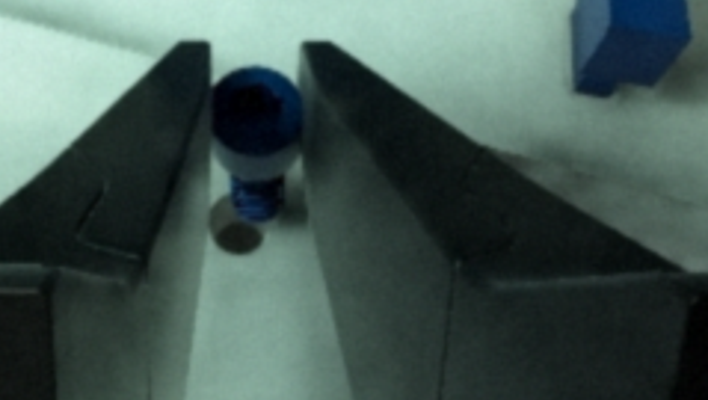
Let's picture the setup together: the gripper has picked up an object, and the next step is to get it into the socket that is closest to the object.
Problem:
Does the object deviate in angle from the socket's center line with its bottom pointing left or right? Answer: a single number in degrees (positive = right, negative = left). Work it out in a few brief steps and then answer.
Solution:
Bottom at (257, 196)
20 mm back along its center line: (256, 136)
If it were straight, that would be at (258, 141)
The difference has a component of 2.6 px left
At about 7.63 px/mm, that's 2.6 / 7.63 = 0.3 mm
Its top leans asin(0.3 / 20) = 1° that way, so its bottom points right
So: 1
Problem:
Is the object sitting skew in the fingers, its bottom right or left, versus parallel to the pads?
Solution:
Right
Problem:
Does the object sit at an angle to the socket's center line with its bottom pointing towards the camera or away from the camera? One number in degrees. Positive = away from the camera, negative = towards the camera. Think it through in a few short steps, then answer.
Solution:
If it were straight, the object would be seen about 20° from end-on
It's seen about 22° from end-on
Its top leans 22 - 20 = 2° away from the camera, so its bottom points towards the camera
So: -2
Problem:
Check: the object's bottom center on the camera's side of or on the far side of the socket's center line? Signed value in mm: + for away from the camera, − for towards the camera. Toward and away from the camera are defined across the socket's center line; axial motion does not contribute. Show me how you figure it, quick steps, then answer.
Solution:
Bottom at (257, 196), socket at (238, 222)
Gap along the axis ≈ 4.1 mm
Pushed straight in, it lands at (257, 206)
Its miss has a component of 16.5 px away from the camera
Scale that way ≈ 6.73 px/mm
Offset = 16.5 / 6.73 = 2.5 mm
So: 2.5
